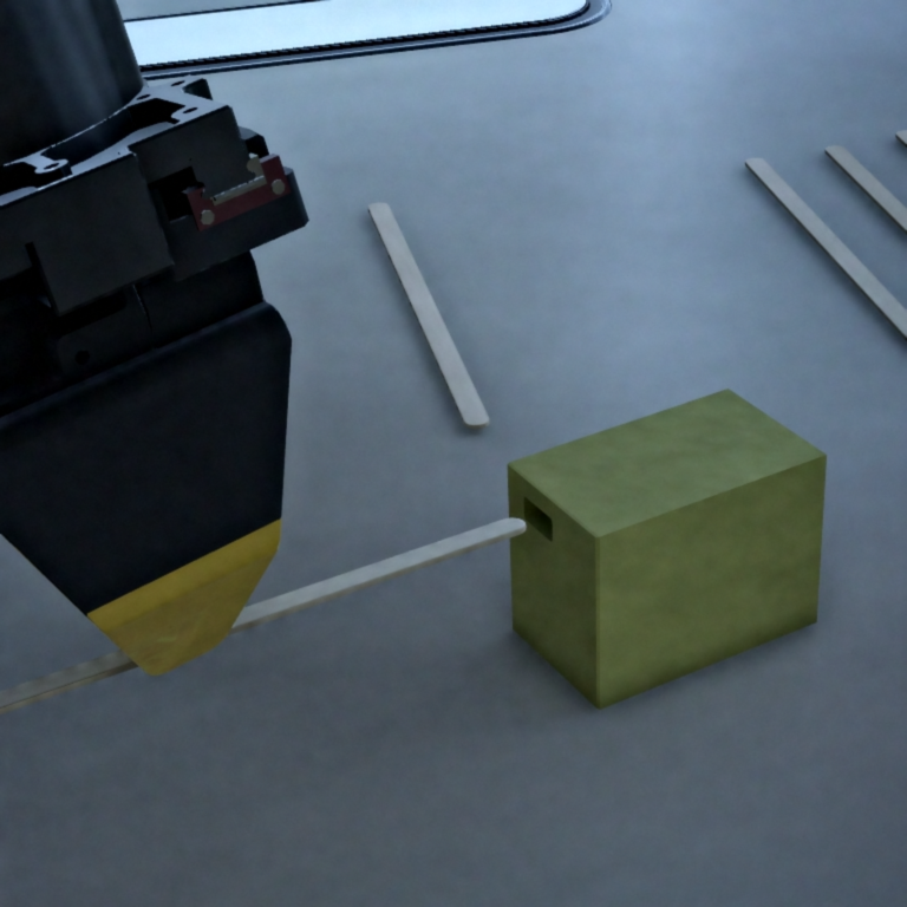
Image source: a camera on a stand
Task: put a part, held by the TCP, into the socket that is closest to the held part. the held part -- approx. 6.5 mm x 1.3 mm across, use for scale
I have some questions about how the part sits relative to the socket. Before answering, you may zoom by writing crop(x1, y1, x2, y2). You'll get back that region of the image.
crop(380, 420, 620, 660)
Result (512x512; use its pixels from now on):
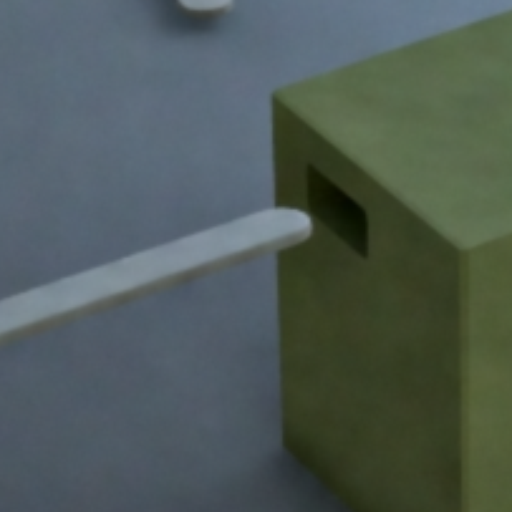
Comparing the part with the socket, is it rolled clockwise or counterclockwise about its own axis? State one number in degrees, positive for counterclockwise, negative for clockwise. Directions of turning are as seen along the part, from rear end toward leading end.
9
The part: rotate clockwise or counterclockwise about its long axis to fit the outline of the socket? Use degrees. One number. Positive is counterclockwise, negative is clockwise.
-9
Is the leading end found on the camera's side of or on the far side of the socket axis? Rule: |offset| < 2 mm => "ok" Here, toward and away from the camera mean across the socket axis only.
camera's side
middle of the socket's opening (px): (336, 210)
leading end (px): (305, 218)
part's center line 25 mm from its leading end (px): (64, 301)
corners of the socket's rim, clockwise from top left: (306, 160), (367, 211), (368, 261), (307, 209)
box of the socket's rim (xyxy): [306, 160, 368, 261]
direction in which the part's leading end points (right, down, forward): [0.87, -0.28, 0.41]
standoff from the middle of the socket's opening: 7.1 mm
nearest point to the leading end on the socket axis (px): (271, 233)
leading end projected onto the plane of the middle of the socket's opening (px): (371, 195)
